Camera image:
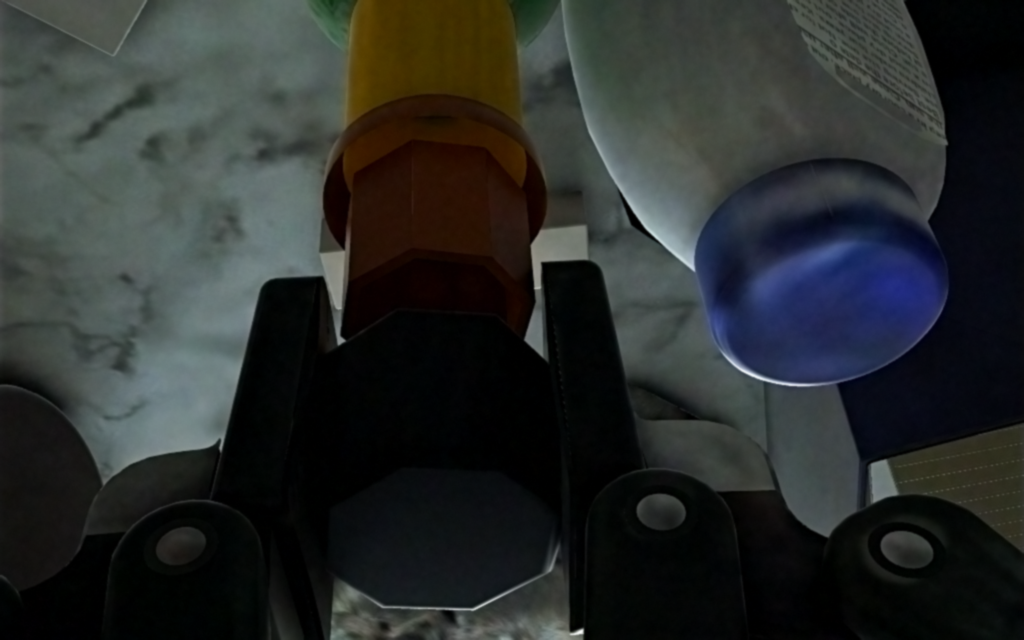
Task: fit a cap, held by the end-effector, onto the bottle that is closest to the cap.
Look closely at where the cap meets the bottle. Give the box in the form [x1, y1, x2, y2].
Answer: [100, 70, 670, 640]
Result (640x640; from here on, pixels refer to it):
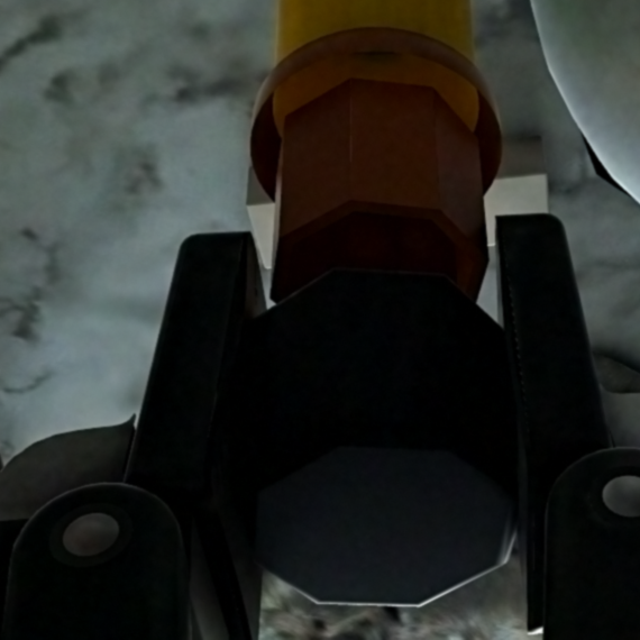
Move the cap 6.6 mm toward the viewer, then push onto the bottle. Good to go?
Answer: Not yet. Swing the cap's tail end 4° away from the viewer, pivoting on its leading end. Then make that move, and guide it straight on.
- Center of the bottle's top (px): (378, 279)
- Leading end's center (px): (376, 355)
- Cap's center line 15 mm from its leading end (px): (379, 472)
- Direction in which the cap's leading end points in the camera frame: [-0.06, -0.67, 0.74]
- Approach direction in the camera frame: [-0.05, -0.73, 0.68]
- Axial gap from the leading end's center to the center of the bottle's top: 4.2 mm
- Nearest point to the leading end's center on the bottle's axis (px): (379, 311)
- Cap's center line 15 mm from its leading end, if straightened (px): (378, 480)
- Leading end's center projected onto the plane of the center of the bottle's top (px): (376, 324)
